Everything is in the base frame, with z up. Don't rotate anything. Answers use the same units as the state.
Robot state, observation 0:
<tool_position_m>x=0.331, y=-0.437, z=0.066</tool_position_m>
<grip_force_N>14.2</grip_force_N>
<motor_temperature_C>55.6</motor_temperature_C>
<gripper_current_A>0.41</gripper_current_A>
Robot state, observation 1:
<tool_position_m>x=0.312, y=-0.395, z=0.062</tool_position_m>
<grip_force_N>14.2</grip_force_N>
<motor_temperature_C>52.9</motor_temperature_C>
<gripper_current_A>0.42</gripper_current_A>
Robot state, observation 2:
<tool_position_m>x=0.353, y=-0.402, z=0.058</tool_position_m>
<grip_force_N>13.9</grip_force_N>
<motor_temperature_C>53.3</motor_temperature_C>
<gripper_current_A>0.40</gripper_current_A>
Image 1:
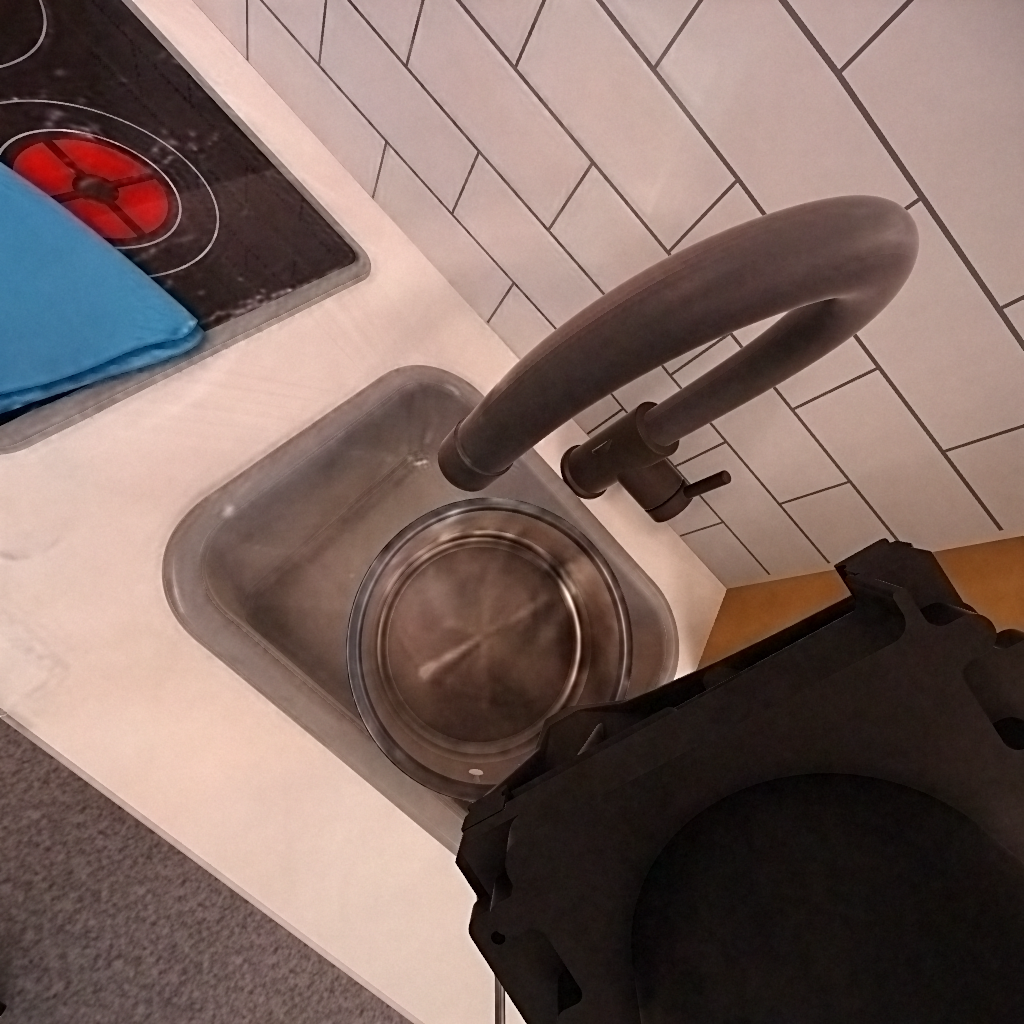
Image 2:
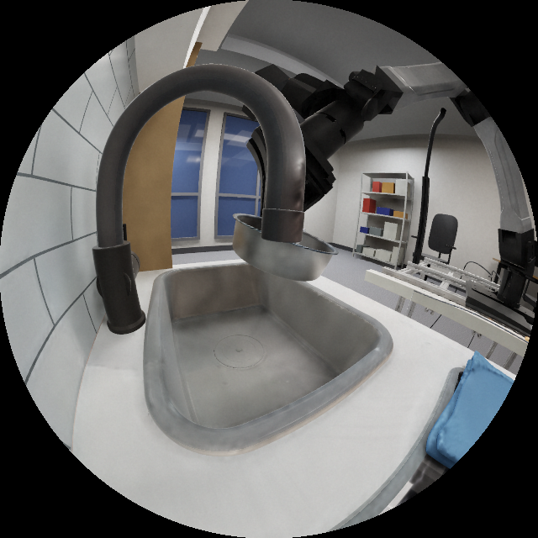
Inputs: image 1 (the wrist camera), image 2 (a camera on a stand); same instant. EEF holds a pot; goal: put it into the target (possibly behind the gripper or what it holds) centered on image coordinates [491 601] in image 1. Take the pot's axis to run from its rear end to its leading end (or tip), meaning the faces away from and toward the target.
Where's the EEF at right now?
x=0.353, y=-0.402, z=0.058

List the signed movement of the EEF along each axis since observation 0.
x=0.022, y=0.035, z=-0.008

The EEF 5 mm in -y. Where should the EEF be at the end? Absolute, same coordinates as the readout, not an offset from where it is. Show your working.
Now at x=0.353, y=-0.402, z=0.058
Move by x=0.000, y=-0.005, z=0.000
x: 0.353 + 0.000 = 0.353
y: -0.402 - 0.005 = -0.407
z: 0.058 + 0.000 = 0.058
Final answer: x=0.353, y=-0.407, z=0.058
